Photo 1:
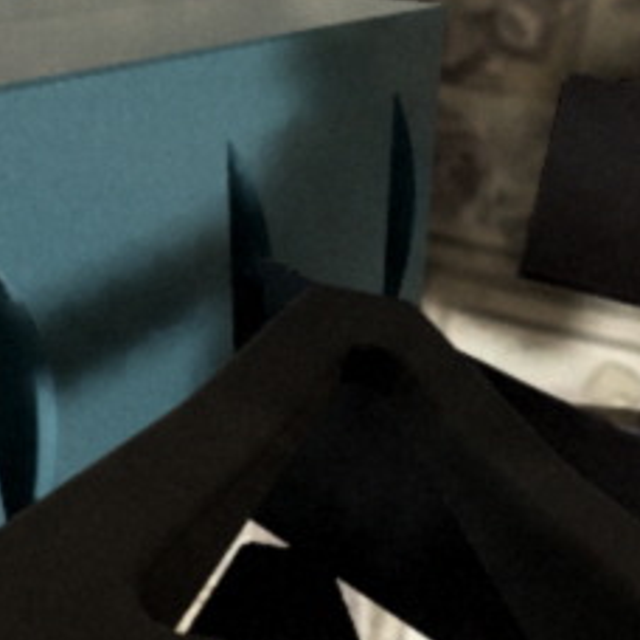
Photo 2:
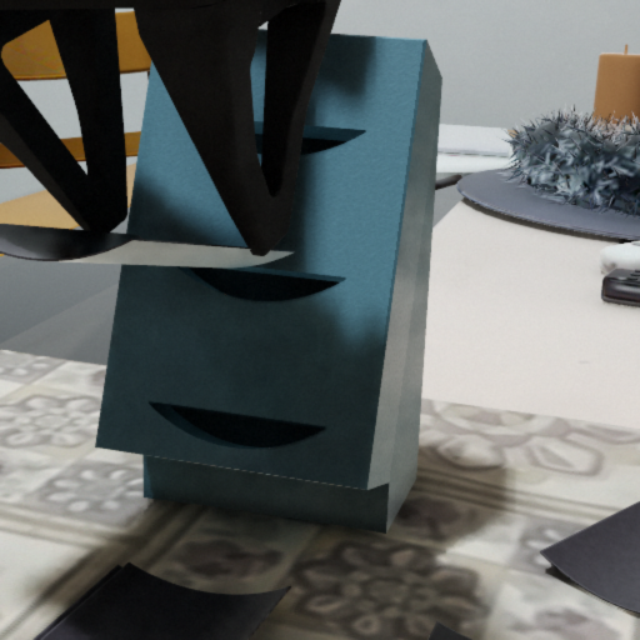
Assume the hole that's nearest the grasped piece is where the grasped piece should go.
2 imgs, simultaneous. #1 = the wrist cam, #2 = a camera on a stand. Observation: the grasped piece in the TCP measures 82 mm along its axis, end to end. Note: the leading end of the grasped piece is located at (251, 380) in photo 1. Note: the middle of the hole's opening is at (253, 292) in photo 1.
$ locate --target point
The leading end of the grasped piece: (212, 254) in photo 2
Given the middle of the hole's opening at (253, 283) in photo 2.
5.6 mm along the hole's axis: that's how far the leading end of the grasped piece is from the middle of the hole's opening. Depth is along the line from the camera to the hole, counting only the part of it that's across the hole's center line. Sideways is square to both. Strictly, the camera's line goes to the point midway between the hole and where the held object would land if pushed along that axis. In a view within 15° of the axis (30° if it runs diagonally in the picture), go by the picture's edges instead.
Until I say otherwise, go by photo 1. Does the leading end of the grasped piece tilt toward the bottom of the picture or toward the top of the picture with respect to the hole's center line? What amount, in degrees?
up, 2°
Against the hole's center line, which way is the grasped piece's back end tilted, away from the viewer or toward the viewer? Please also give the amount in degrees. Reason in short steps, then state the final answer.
Leading end at (251, 380)
30 mm back along its center line: (415, 474)
If it were straight, that would be at (406, 462)
The difference has a component of 17.6 px away from the viewer
At about 2.92 px/mm, that's 17.6 / 2.92 = 6.0 mm
Its back end leans asin(6.0 / 30) = 12° that way, so its leading end points toward the viewer
=> away, 12°
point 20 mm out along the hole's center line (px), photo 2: (232, 275)
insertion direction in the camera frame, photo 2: [0.22, 0.08, 0.97]
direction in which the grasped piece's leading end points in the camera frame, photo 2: [0.39, -0.02, 0.92]
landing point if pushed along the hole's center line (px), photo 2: (218, 257)
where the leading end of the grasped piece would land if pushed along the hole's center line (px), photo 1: (227, 367)
